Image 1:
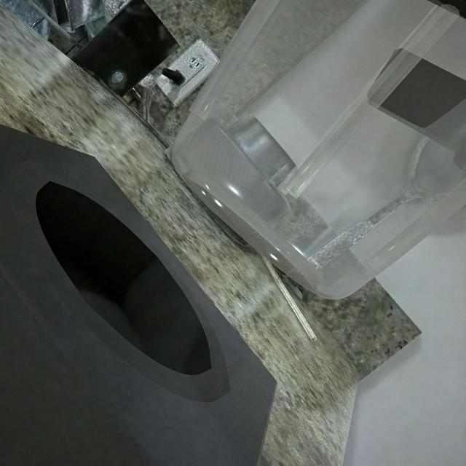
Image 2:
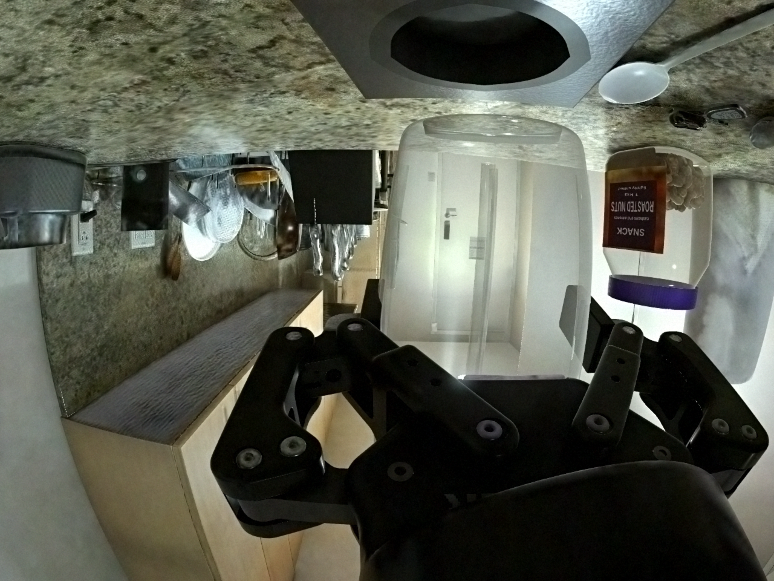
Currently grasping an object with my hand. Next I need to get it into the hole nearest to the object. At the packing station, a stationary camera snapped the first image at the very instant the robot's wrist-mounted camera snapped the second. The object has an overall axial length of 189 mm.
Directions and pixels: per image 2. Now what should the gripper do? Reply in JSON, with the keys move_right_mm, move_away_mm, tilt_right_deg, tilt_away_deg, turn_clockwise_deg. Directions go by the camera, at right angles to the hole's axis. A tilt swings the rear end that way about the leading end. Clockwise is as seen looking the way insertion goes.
{"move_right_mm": -4.8, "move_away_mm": 13.7, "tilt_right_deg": 1, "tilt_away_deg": -8, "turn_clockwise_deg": 0}
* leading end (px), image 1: [248, 232]
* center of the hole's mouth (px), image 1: [131, 275]
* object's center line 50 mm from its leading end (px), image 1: [362, 102]
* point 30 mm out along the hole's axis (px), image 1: [201, 213]
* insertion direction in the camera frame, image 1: [-0.76, 0.64, 0.12]
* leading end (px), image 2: [492, 125]
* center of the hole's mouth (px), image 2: [479, 52]
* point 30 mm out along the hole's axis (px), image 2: [480, 115]
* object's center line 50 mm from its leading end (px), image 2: [487, 255]
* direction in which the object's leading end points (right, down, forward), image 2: [0.00, -0.95, -0.30]
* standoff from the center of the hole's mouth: 37.9 mm
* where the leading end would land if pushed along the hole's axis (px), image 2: [490, 38]
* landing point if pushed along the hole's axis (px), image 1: [155, 311]
